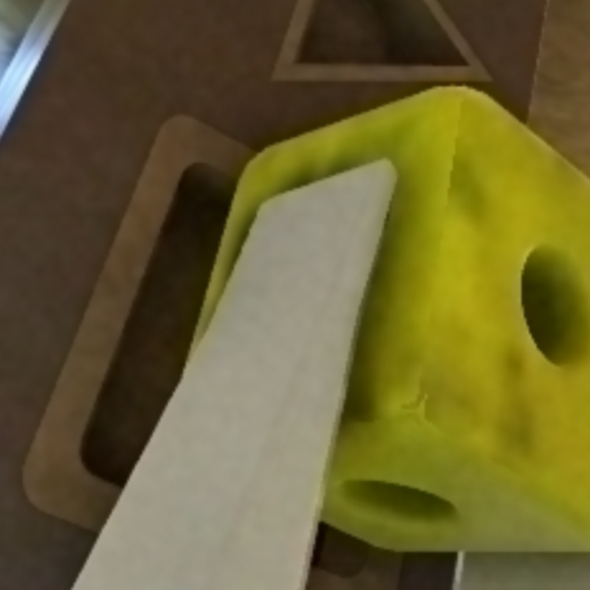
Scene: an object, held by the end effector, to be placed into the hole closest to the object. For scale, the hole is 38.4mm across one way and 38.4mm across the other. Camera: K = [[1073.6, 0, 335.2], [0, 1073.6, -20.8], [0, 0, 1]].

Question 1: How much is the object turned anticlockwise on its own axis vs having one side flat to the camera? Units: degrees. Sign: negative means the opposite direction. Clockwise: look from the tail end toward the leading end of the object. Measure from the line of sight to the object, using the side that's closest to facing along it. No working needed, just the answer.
-29
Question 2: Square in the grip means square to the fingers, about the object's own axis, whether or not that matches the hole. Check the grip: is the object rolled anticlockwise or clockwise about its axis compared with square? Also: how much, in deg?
Anticlockwise, 2°
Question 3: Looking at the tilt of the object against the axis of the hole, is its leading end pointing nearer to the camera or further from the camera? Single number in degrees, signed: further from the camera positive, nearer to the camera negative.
-11
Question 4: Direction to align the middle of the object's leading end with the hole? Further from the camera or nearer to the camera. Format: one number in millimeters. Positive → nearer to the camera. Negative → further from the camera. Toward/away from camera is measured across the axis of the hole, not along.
0
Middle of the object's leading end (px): (309, 347)
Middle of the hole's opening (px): (271, 360)
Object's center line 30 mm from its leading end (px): (519, 311)
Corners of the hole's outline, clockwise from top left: (189, 153), (425, 279), (361, 586), (70, 466)
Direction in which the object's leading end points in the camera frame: [-0.70, 0.33, 0.63]
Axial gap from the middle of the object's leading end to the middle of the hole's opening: 8 mm
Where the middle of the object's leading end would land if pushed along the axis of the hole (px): (273, 358)
